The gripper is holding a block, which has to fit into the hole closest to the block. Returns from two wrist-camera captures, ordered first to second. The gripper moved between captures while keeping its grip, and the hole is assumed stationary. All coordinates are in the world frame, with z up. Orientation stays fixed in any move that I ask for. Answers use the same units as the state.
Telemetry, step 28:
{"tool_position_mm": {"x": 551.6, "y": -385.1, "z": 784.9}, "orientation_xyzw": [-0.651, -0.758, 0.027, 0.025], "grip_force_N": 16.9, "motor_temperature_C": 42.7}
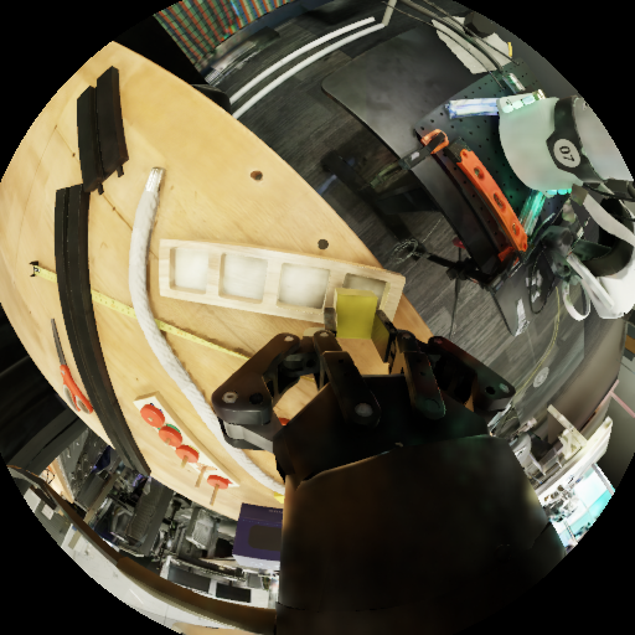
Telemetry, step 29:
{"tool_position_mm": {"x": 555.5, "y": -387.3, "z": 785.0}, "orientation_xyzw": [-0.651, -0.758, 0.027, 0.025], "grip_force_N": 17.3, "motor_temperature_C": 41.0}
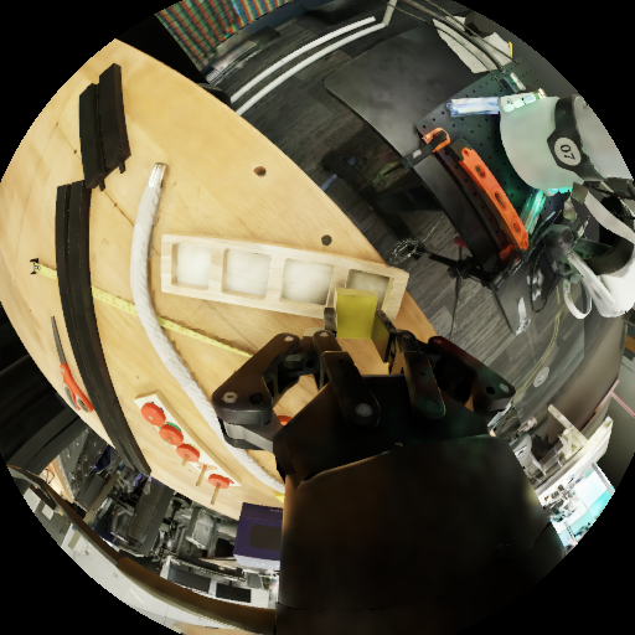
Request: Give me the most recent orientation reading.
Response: [-0.651, -0.758, 0.027, 0.025]
